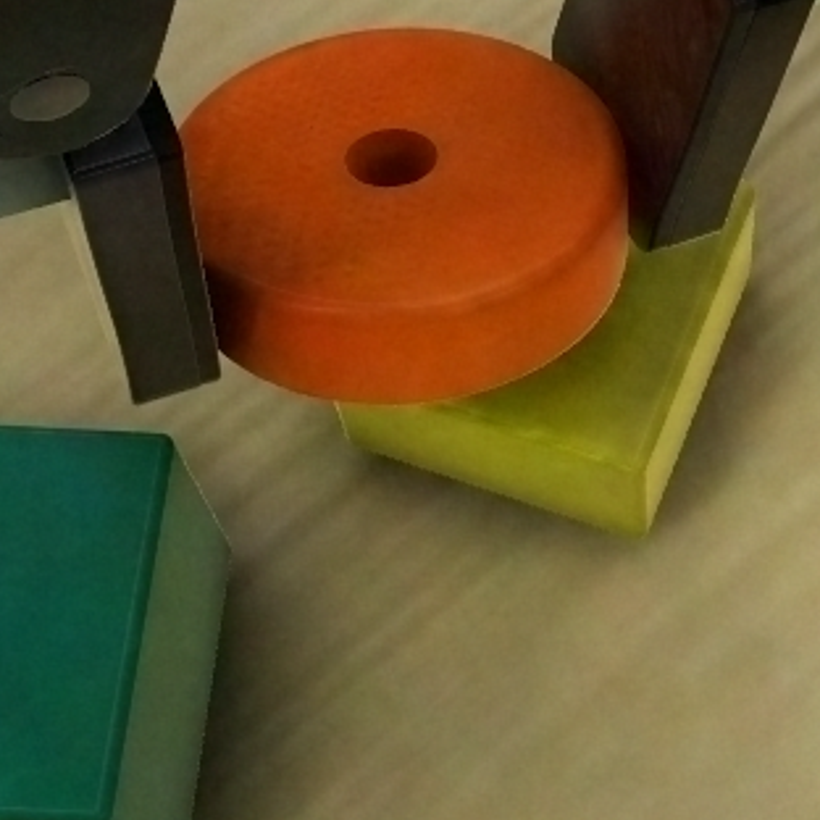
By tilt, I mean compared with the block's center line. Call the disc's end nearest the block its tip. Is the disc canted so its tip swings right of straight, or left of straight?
Left
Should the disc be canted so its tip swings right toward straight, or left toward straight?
Right
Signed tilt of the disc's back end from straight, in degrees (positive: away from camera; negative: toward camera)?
+19°
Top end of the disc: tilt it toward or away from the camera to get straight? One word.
toward
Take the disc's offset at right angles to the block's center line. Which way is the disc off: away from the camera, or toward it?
toward
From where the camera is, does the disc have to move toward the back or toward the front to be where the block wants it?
back
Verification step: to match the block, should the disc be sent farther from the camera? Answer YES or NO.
YES
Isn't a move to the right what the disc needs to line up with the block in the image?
Yes
